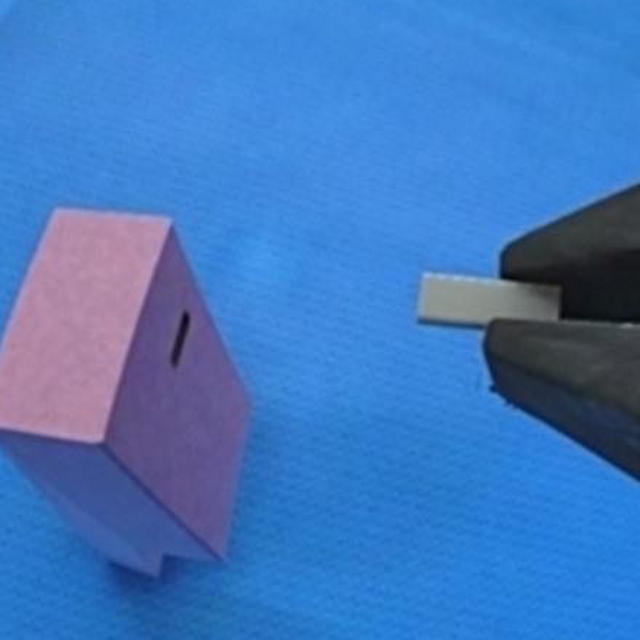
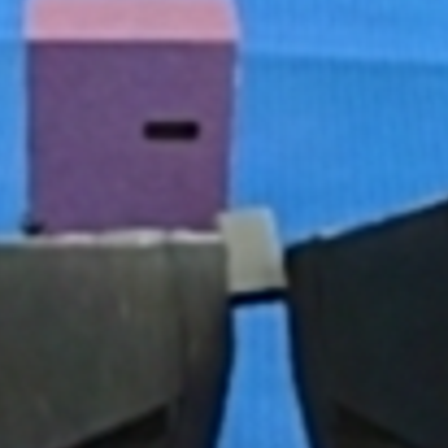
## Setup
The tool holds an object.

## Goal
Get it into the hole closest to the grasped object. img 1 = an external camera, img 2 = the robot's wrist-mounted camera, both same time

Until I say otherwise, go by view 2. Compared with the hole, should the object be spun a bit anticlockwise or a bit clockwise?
clockwise
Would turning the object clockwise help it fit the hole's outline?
Yes.
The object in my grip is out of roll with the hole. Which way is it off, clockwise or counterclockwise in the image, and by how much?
Counterclockwise, by 8°.
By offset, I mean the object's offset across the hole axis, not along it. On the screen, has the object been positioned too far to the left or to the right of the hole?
It has been positioned too far to the right.
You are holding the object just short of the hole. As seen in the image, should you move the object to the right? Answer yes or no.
No
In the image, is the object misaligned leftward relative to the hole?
No
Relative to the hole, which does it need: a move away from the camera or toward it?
away
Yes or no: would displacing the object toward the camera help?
No
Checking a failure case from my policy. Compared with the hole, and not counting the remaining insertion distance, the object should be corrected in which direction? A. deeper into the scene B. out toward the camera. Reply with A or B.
A
